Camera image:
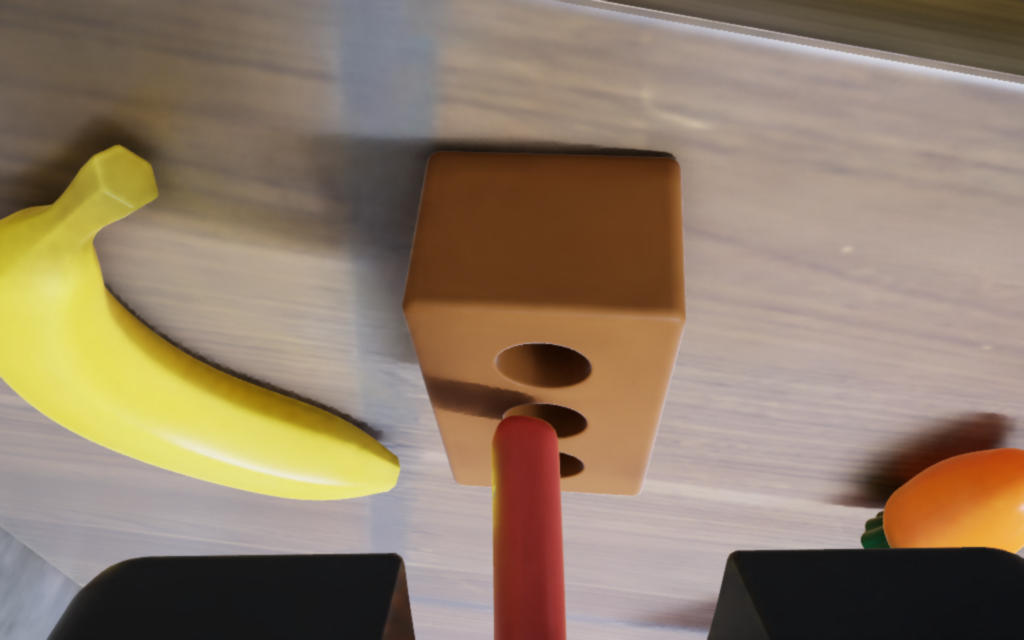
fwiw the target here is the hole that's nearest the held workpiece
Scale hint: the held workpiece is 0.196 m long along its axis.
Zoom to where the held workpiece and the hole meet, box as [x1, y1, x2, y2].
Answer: [290, 210, 720, 640]
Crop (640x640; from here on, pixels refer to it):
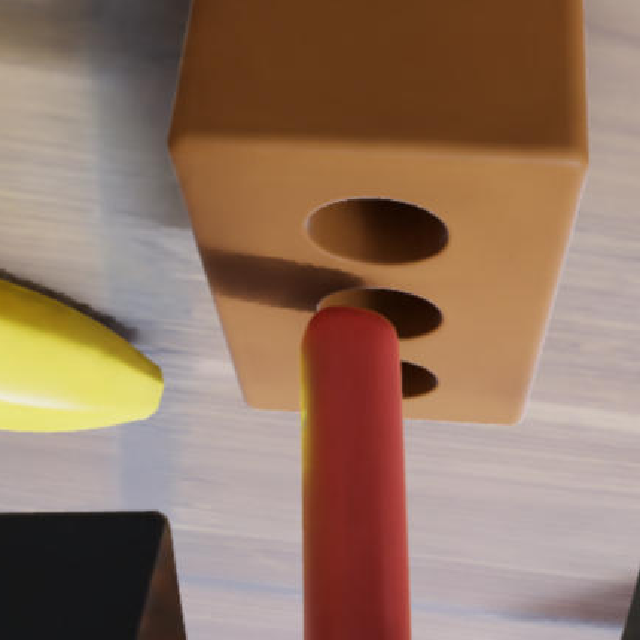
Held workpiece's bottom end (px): x=348, y=319
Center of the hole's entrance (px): x=378, y=315
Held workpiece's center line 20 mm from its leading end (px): x=341, y=435
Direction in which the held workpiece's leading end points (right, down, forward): [0.06, -0.75, 0.66]
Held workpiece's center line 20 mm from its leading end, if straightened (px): x=338, y=445
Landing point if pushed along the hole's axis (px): x=350, y=294
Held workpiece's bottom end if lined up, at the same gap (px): x=377, y=339
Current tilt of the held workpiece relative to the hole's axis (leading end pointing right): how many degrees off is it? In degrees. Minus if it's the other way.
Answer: -1
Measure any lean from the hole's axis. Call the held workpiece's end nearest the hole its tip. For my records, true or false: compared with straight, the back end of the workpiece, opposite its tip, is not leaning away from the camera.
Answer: True
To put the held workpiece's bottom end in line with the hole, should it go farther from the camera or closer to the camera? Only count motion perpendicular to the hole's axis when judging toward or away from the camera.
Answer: Farther
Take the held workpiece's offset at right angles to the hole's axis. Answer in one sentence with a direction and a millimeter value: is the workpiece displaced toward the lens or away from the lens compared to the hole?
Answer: It is displaced 6.9 mm toward the lens.
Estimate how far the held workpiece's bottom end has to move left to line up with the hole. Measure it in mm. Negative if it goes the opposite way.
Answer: -4.7
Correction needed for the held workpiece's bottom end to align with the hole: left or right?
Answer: Right
